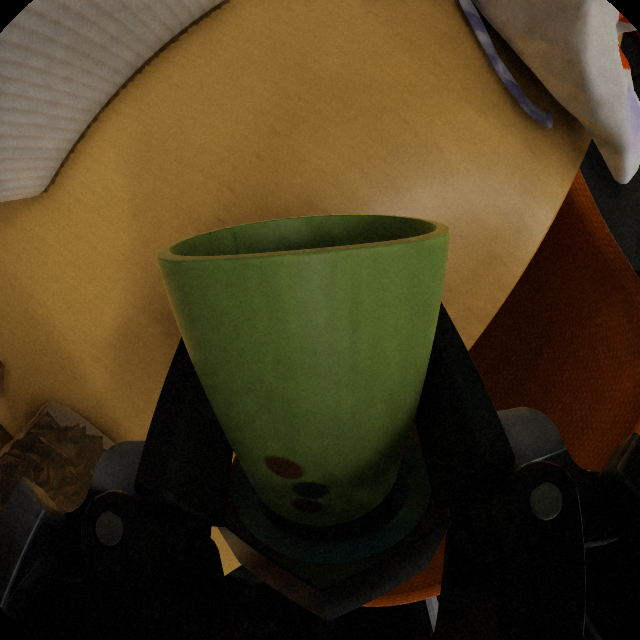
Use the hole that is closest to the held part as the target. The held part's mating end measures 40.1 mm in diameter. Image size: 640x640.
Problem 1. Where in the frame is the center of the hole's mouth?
(331, 473)
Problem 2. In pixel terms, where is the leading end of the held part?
(323, 464)
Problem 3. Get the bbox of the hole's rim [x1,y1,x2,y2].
[252, 424, 411, 542]
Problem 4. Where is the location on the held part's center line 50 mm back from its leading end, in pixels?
(304, 259)
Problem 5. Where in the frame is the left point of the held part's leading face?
(252, 466)
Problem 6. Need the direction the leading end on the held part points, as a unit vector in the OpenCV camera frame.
[0.07, 0.91, 0.41]
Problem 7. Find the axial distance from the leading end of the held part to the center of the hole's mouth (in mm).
4.0 mm
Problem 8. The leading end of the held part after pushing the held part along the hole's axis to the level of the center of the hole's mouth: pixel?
(324, 474)
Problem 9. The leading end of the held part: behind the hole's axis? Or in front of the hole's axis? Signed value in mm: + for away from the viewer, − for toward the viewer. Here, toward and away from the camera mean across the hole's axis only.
0.1
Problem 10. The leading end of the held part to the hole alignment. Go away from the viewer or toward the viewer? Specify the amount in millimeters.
Toward, 0.1 mm
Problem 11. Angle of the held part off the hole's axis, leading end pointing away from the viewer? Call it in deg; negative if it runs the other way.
5
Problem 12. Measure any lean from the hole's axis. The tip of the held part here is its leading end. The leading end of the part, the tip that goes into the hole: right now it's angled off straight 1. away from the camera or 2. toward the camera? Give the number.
1
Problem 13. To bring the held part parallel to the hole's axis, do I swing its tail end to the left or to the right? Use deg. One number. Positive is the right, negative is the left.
1
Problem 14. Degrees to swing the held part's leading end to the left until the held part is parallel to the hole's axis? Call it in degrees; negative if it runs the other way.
1
